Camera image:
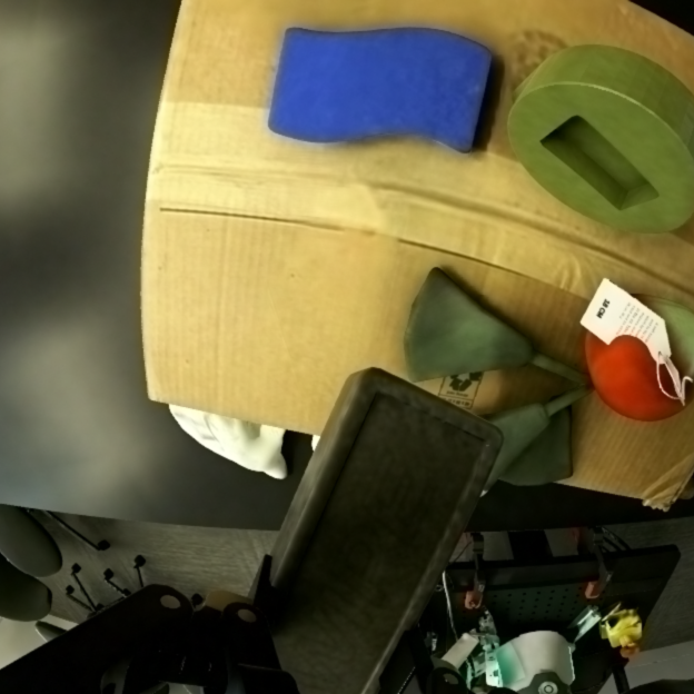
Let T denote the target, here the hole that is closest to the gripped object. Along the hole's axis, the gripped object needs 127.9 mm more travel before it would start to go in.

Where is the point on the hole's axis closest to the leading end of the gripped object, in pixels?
(464, 420)
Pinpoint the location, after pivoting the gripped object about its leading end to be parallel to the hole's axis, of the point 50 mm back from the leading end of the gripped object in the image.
(351, 526)
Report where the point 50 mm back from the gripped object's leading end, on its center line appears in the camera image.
(366, 537)
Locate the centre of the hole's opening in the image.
(600, 166)
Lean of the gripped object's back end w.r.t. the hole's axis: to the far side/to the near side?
near side
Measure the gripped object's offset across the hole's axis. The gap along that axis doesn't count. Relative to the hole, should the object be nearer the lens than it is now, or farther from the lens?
Farther
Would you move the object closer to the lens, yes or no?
No
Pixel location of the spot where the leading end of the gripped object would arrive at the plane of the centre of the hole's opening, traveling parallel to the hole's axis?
(582, 124)
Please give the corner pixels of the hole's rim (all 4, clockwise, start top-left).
(538, 142), (576, 112), (664, 195), (618, 211)
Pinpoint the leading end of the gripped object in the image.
(428, 397)
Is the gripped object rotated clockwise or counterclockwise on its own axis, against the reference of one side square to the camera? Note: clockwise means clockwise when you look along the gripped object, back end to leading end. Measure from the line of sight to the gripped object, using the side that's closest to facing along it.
clockwise
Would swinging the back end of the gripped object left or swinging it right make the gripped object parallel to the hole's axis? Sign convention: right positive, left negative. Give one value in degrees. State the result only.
-7
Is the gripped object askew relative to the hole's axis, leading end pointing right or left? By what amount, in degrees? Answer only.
left, 7°
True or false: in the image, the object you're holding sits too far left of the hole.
True
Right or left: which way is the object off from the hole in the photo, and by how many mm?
Left, 15 mm
